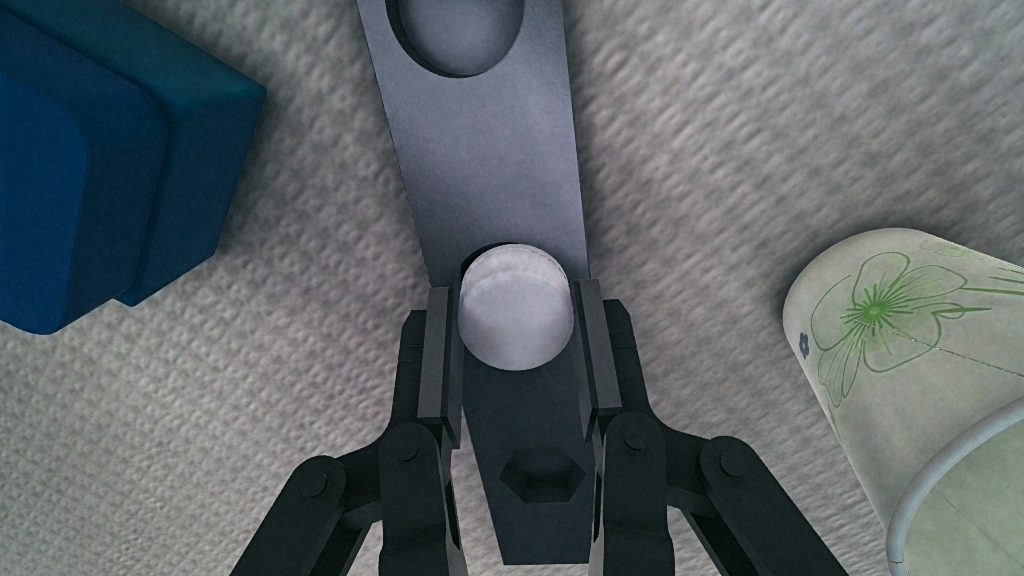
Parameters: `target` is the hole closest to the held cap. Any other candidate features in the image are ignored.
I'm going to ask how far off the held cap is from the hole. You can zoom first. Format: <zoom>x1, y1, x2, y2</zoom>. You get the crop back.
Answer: <zoom>400, 160, 640, 400</zoom>
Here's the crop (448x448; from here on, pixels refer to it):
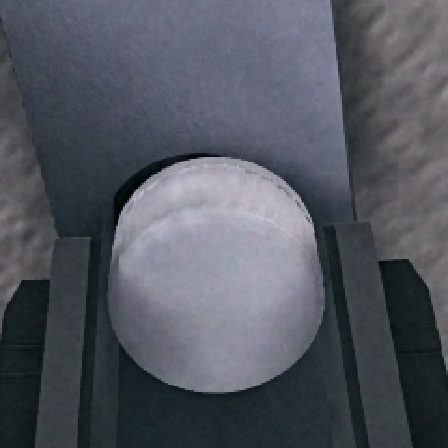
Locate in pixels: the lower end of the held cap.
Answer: [214, 249]
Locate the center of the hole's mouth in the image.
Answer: [201, 248]
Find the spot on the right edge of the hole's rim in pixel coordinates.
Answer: [301, 266]
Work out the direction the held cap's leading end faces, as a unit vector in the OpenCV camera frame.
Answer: [-0.01, -0.45, 0.89]
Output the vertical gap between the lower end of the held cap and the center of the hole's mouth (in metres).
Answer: 0.002
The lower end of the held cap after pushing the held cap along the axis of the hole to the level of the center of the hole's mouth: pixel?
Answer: [215, 244]
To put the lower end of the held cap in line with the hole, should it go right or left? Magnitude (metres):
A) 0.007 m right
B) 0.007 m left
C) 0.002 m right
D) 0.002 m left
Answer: D
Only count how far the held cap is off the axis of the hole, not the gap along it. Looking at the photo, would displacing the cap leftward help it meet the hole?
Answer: Yes
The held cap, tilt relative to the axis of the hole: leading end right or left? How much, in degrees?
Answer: 5.1° left
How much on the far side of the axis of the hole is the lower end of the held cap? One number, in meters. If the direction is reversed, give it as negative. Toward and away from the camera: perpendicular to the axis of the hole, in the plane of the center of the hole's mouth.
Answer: -0.001
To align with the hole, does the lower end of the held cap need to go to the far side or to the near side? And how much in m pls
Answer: 0.001 m to the far side
